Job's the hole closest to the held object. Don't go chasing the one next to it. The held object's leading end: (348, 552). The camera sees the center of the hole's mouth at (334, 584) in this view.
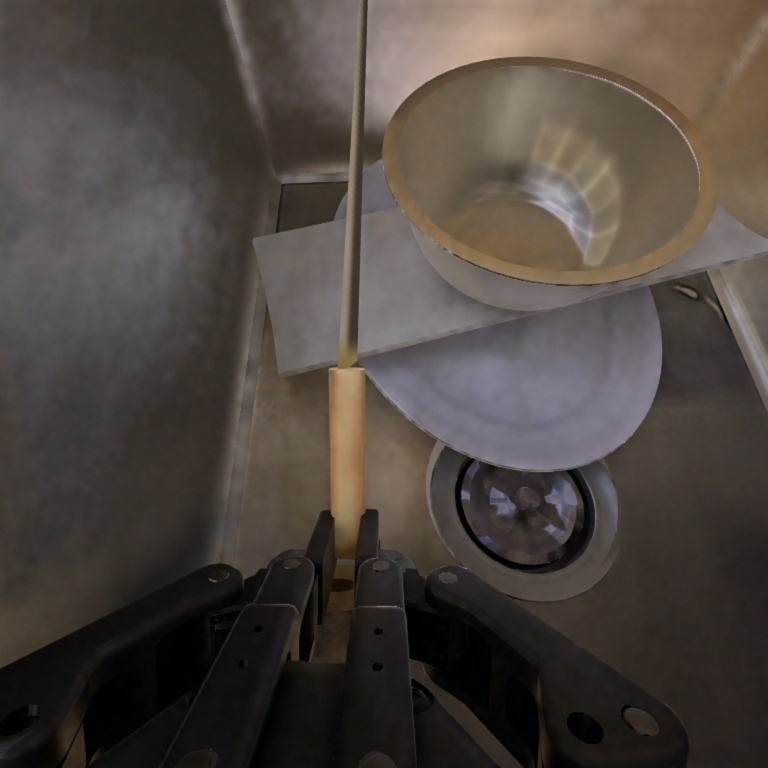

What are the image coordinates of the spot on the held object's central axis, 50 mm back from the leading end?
(350, 425)

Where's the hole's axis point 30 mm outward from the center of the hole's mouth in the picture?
(335, 502)

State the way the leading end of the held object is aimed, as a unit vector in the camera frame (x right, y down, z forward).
[-0.03, 0.99, 0.15]

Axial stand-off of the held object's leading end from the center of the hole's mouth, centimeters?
1.08 cm

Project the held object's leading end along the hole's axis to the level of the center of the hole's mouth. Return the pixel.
(348, 581)

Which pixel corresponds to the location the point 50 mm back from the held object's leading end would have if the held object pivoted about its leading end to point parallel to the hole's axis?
(349, 421)

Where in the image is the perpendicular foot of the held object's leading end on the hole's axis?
(334, 554)

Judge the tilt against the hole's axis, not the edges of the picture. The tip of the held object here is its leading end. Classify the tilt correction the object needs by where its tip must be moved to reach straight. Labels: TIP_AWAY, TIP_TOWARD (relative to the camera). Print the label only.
TIP_TOWARD

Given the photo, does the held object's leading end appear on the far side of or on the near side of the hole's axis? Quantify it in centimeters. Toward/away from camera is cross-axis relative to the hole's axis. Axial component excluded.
far side, 0.27 cm

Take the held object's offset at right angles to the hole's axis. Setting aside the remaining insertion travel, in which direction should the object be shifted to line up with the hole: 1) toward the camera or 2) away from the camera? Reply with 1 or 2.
1

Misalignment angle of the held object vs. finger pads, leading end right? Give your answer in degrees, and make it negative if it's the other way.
-1

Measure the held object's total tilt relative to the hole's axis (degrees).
14 deg
